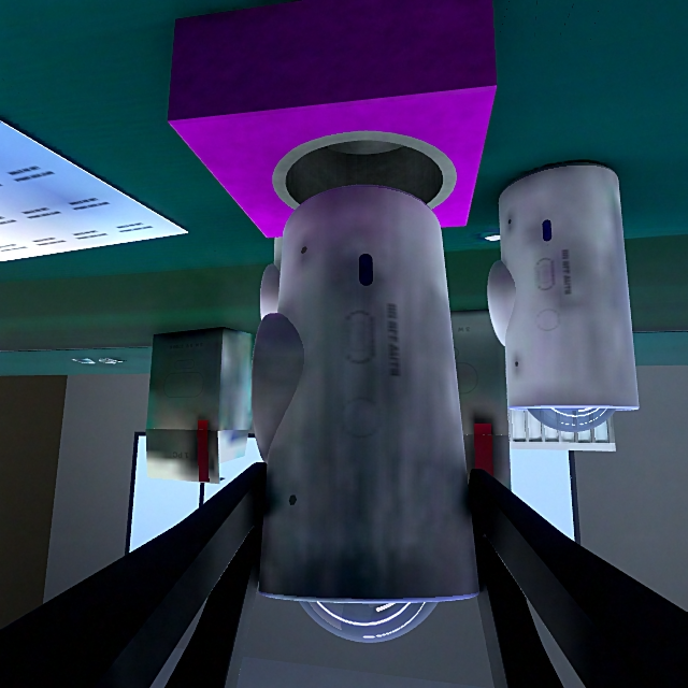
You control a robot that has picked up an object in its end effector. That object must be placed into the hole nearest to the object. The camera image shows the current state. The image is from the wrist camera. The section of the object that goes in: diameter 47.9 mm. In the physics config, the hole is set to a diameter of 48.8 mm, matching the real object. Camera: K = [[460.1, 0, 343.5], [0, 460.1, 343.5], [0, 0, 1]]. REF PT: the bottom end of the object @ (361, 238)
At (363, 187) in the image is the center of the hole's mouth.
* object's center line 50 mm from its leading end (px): (364, 393)
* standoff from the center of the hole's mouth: 16.9 mm
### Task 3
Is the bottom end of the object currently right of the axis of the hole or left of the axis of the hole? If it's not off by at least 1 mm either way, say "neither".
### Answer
neither
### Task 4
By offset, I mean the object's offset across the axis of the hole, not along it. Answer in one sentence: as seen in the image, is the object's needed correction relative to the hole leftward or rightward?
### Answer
Its needed correction is rightward.
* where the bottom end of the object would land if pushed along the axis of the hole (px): (361, 186)
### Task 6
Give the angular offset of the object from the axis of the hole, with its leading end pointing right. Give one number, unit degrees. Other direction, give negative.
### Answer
-1
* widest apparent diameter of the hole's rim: 158 px
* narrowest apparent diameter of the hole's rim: 80 px
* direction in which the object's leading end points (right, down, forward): [0.00, -0.91, 0.41]
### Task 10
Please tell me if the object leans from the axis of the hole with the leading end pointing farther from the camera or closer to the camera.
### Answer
farther
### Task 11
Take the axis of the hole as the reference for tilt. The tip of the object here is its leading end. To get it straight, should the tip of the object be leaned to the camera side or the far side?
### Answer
Lean it 15° to the camera side.
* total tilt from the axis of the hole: 15°
